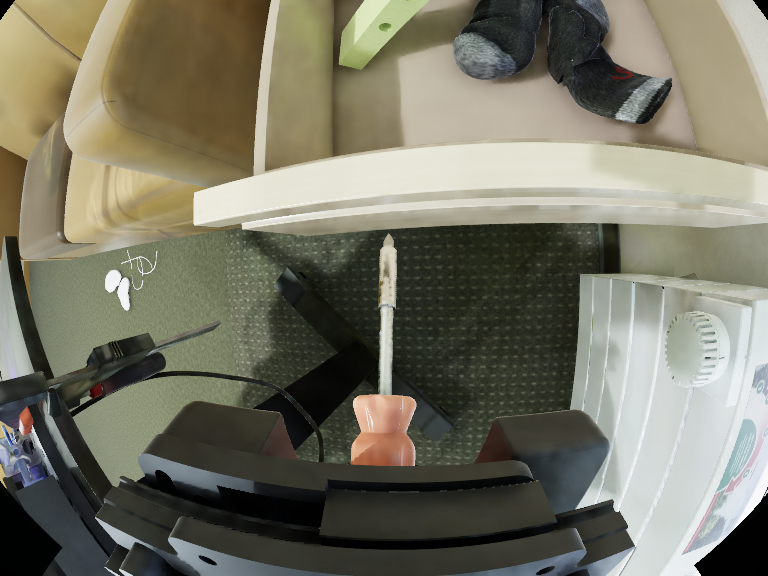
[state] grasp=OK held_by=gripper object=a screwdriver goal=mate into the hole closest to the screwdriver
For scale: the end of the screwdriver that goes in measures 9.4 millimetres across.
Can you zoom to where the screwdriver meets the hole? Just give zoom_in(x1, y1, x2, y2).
zoom_in(200, 0, 530, 330)
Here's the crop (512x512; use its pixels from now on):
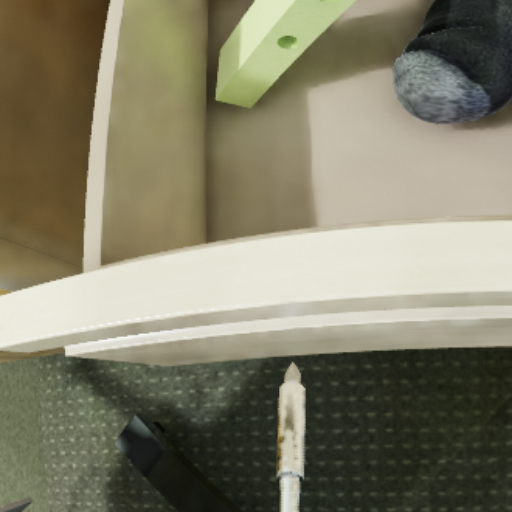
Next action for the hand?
Tilt the screwdriver's tail end 29° farther from the camera, pivoting on its leading end. Move the screwdriver 5.1 mm left. Then push it straight in.
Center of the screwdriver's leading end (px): (292, 363)
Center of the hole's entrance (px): (288, 42)
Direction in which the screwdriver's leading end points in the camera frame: [0.03, -0.91, 0.41]
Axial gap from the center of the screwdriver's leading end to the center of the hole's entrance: 149.9 mm
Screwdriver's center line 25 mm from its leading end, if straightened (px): (291, 429)
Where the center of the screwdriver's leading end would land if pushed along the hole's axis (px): (299, 42)
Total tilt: 29°
